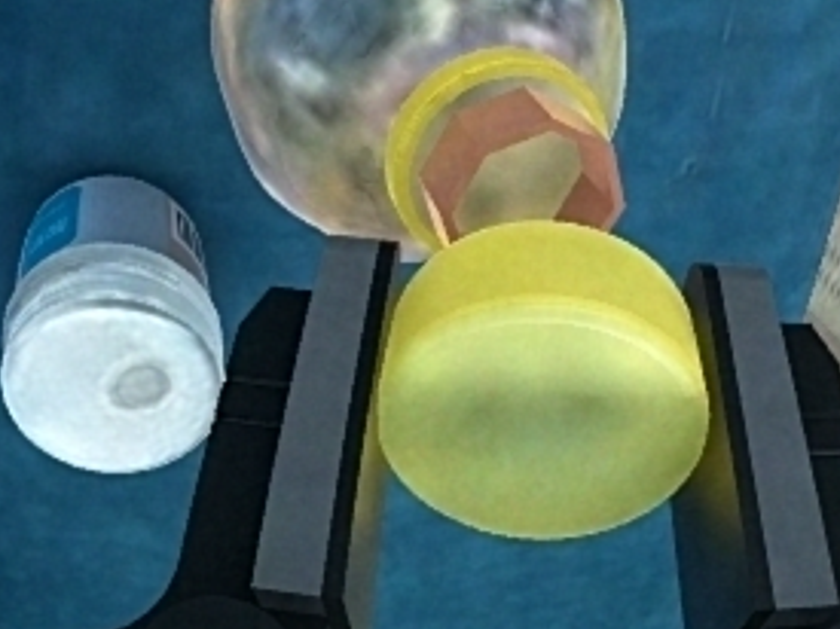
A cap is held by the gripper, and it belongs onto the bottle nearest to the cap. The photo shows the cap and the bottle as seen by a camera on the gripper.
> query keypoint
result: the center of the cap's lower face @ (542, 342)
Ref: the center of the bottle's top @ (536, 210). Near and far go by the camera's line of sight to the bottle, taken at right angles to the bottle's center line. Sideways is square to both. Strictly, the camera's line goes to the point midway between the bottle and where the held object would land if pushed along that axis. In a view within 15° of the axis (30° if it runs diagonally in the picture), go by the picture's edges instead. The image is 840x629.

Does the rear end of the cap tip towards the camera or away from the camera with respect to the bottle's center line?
Towards

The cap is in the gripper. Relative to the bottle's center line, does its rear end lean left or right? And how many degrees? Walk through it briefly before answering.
Leading end at (542, 342)
10 mm back along its center line: (542, 411)
If it were straight, that would be at (583, 407)
The difference has a component of 36.1 px left
At about 11.05 px/mm, that's 36.1 / 11.05 = 3.3 mm
Its rear end leans asin(3.3 / 10) = 19° that way, so its leading end points right
So: Left, 19°

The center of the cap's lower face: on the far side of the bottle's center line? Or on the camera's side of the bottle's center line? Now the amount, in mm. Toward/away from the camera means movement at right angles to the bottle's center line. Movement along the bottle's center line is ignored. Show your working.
Leading end at (542, 342), bottle at (536, 210)
Gap along the axis ≈ 23.4 mm
Pushed straight on, it lands at (468, 222)
Its miss has a component of 27.7 px towards the camera
Scale that way ≈ 6.78 px/mm
Offset = 27.7 / 6.78 = 4.1 mm
So: Camera's side, 4.1 mm
